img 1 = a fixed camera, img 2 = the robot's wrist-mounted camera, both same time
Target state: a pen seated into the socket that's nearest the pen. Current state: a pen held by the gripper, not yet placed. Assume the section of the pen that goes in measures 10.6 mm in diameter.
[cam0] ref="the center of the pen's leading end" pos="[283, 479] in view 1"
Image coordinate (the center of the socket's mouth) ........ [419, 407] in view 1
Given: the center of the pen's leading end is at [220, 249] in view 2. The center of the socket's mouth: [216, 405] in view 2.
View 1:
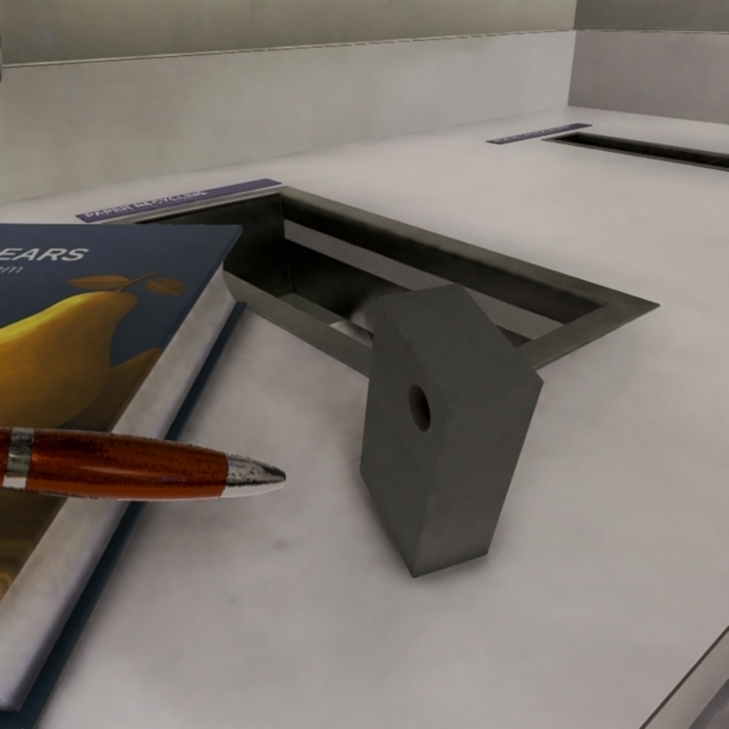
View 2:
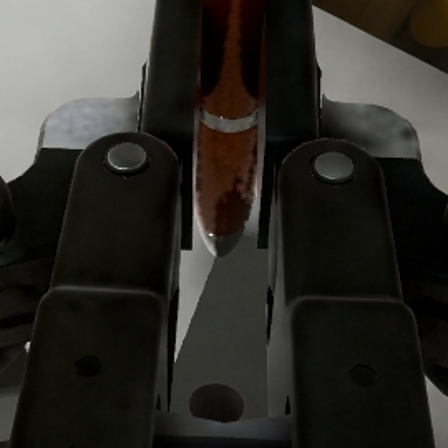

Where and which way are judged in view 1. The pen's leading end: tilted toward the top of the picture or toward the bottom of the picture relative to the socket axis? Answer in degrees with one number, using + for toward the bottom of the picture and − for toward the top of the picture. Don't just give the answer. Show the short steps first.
Leading end at [283, 479]
50 mm back along its center line: [46, 461]
If it were straight, that would be at [48, 539]
The difference has a component of 75.3 px toward the top of the picture
At about 5.05 px/mm, that's 75.3 / 5.05 = 14.9 mm
Its tail end leans asin(14.9 / 50) = 17° that way, so its leading end points toward the bottom of the picture
Answer: 17

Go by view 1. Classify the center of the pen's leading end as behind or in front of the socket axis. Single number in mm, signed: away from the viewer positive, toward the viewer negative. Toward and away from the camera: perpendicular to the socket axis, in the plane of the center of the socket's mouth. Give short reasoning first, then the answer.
View 1: leading end at [283, 479], socket at [419, 407]
View 2: leading end at [220, 249], socket at [216, 405]
Let g be the gap along the axis, d the offset away from view 1's camera, and s the offset downward in view 1
s ≈ 8.6 mm
In view 1 it looks 34.1 mm out along the axis: 0.92 g + 0.39 d - 0.01 s = 34.1
In view 2 it looks -1.9 mm across the axis (right is positive): 0.77 d - 0.63 s = -1.9
Solving: g = 35.2 mm, d = 4.6 mm
Answer: 4.6

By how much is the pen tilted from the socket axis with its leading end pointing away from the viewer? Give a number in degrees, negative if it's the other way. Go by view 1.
14
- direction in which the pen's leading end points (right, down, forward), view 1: [0.86, 0.15, 0.49]
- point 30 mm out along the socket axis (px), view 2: [225, 302]
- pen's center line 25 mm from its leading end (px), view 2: [224, 187]
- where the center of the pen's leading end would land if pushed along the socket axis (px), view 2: [210, 370]
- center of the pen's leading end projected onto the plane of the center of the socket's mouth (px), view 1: [421, 444]

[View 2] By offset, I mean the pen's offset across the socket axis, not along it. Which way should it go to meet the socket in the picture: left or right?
Right
